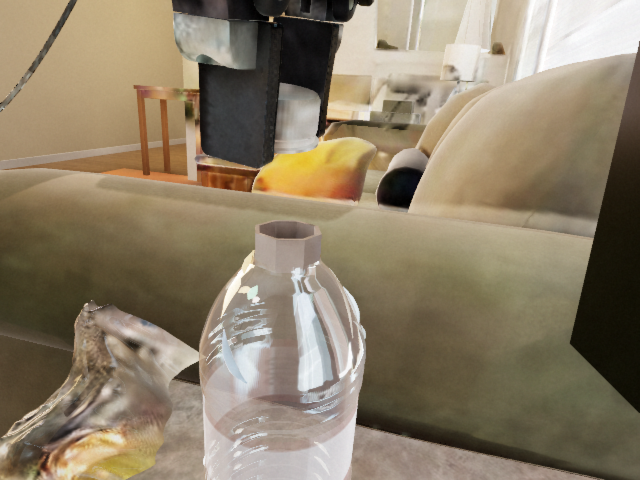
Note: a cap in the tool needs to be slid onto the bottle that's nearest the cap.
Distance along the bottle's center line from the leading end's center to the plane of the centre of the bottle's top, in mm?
30.7 mm
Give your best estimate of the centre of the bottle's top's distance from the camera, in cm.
14.5 cm
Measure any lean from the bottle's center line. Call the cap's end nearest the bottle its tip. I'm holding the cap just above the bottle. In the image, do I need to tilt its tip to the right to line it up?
Yes
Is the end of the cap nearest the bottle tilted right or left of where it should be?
left
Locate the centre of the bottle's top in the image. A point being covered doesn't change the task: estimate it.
x=288, y=229
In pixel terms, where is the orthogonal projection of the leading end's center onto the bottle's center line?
x=291, y=140
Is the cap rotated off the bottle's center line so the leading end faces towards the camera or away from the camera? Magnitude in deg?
11° away
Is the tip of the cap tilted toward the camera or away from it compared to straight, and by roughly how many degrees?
Away from the camera, 11°
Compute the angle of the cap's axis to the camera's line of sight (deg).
73
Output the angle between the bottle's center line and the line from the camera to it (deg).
72
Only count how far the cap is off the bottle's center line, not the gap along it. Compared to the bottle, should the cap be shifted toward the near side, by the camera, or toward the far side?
Toward the near side, 2.2 mm.
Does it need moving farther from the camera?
No.
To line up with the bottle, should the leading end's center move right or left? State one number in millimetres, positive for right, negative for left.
+6.1
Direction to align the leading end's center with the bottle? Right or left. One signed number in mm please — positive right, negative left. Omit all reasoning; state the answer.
+6.1
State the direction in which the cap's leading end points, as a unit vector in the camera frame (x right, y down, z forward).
[-0.12, 0.86, 0.50]
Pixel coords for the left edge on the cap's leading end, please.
x=225, y=134
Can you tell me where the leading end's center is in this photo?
x=272, y=138
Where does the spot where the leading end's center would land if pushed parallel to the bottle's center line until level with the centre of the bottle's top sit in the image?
x=270, y=226
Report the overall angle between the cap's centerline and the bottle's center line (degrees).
12
